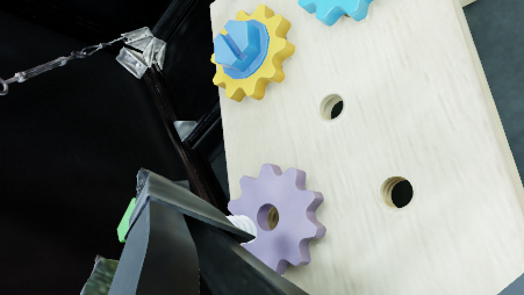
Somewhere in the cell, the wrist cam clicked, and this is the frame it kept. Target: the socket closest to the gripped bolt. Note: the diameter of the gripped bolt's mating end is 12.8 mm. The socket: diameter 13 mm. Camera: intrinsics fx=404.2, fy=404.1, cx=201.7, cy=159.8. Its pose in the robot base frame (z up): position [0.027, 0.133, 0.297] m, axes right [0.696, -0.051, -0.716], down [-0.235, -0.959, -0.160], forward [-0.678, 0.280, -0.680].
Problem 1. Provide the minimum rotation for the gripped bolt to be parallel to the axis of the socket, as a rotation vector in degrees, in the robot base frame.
[-5, -3, 0]
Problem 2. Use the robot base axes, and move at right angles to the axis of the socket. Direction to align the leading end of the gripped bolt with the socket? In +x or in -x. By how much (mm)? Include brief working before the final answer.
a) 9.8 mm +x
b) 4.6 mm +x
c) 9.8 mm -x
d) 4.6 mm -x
Move down in the image ≈ -6.6 mm, along [-0.20, -0.98, 0.00]
Move away from the camera ≈ 6.0 mm, along [-0.98, 0.20, 0.00]
x: -6.6 × -0.2 + 6.0 × -0.98 = -4.6 mm
Answer: d
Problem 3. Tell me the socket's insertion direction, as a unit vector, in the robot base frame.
[0.00, 0.00, -1.00]
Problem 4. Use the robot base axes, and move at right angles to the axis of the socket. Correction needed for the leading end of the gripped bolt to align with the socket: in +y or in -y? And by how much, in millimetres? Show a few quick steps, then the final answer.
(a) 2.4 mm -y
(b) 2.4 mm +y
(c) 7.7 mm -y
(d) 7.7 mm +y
Move down in the image ≈ -6.6 mm, along [-0.20, -0.98, 0.00]
Move away from the camera ≈ 6.0 mm, along [-0.98, 0.20, 0.00]
y: -6.6 × -0.98 + 6.0 × 0.2 = 7.7 mm
Answer: d
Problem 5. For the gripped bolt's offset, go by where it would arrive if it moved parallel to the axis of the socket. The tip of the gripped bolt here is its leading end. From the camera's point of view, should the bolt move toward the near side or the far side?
Toward the far side.
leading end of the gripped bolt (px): (248, 230)
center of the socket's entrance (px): (267, 217)
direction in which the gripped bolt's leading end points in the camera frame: [0.68, 0.08, 0.73]
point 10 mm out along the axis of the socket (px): (254, 215)
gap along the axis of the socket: 20.9 mm
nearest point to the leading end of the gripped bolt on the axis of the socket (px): (239, 214)
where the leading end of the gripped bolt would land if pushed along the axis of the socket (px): (276, 232)
